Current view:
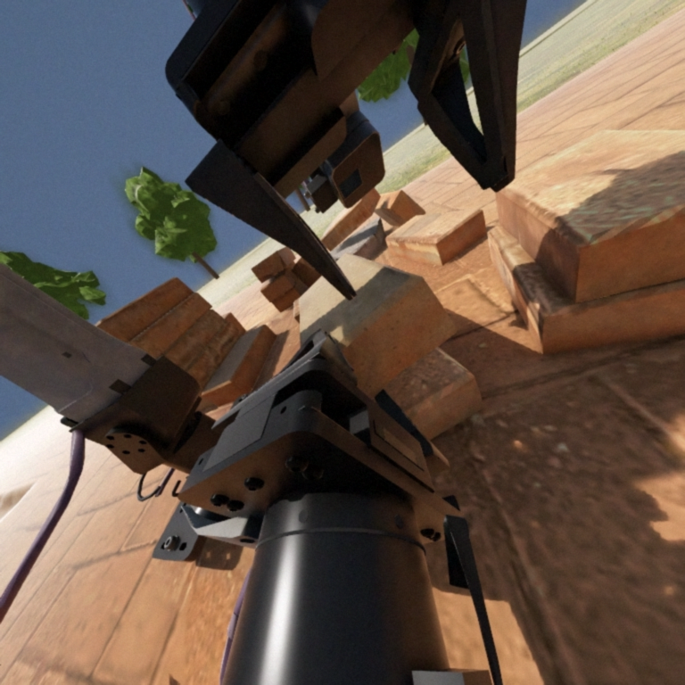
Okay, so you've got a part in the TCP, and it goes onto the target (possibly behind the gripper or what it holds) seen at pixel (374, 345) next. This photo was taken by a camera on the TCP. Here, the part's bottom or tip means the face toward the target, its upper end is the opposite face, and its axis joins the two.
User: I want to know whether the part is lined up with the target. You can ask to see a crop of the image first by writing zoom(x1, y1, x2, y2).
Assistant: zoom(280, 200, 610, 530)
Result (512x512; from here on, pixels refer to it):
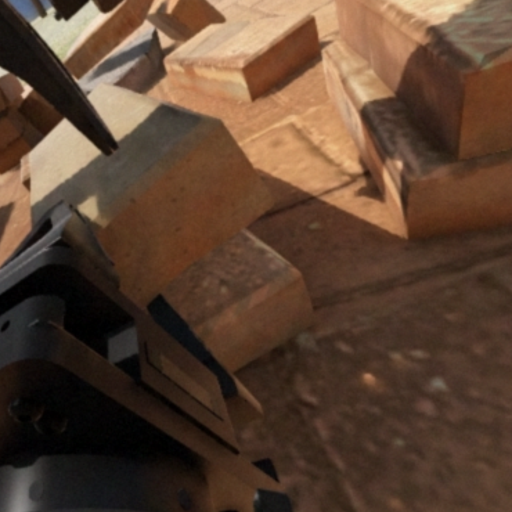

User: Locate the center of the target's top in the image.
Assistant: [146, 226]

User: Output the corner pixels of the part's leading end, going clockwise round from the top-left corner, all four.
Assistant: [63, 189], [137, 120], [279, 203], [105, 342]

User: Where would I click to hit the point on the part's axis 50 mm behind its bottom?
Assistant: [79, 143]

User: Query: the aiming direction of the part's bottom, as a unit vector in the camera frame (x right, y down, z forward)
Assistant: [0.65, 0.61, 0.45]

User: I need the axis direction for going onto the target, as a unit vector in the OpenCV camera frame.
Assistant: [0.51, 0.68, 0.53]

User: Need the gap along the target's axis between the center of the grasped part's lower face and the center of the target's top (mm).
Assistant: 33 mm

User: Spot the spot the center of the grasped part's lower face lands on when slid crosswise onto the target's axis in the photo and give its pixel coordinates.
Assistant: [126, 194]

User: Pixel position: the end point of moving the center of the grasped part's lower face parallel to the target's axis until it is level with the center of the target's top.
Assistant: [146, 225]

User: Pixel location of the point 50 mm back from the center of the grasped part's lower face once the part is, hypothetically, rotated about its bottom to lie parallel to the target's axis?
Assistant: [90, 136]

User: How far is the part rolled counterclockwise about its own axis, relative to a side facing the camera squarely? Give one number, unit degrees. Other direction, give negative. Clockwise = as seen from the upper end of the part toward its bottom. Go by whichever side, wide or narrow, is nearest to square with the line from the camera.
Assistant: -3

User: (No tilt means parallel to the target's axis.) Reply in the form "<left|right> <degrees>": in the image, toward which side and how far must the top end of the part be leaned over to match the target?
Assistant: right 9

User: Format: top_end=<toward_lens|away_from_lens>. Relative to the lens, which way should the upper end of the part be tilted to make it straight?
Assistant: top_end=toward_lens

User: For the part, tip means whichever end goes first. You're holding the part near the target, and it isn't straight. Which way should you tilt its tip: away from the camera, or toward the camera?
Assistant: away

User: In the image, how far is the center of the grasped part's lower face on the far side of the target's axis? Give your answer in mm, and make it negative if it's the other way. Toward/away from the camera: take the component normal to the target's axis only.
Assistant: 1

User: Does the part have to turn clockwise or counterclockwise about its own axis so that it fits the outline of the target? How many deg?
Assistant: Counterclockwise, 1 degree
